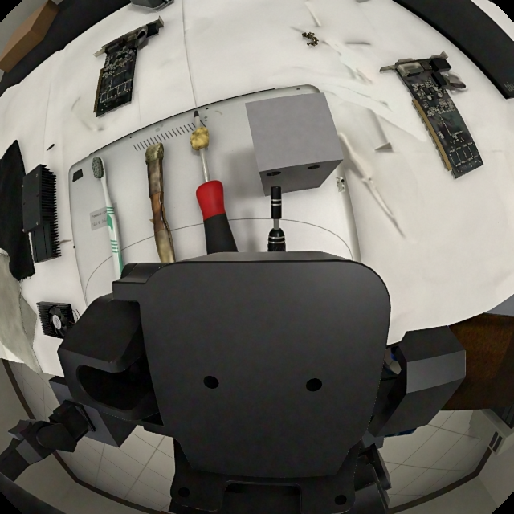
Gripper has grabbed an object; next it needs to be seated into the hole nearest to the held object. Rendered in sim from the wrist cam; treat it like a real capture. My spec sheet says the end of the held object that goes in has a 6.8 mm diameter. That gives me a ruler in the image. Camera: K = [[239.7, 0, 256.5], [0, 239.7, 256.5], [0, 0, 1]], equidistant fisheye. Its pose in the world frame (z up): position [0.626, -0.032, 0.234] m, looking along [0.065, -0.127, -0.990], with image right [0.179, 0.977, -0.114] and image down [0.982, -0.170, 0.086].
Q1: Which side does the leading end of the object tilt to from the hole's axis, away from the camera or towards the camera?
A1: Towards
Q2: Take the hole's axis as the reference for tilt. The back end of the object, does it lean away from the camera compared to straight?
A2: Yes
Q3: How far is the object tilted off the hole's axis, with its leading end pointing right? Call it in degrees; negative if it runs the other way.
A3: 10
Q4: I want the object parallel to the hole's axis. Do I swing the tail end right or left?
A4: Right
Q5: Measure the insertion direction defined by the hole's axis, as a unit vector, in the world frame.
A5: [-1.00, 0.00, 0.00]
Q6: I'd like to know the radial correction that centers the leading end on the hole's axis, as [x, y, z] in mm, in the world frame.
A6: [0.0, 0.2, 2.0]
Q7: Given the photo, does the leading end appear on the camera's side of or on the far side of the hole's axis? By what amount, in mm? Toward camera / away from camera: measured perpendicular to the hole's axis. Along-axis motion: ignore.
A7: Hard to tell from this view: somewhere between 2.0 mm to the camera's side and 9.0 mm to the far side. I'd look again from closer, or from another side.
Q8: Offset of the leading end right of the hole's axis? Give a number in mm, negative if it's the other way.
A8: -0.2
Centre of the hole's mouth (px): [273, 173]
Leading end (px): [275, 186]
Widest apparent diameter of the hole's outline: 14 px
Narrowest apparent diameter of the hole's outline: 4 px
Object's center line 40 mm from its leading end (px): [276, 249]
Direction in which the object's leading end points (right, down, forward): [-0.03, -0.93, -0.36]
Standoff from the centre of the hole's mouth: 7.7 mm
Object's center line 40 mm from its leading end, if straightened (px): [288, 251]
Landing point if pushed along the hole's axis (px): [273, 174]
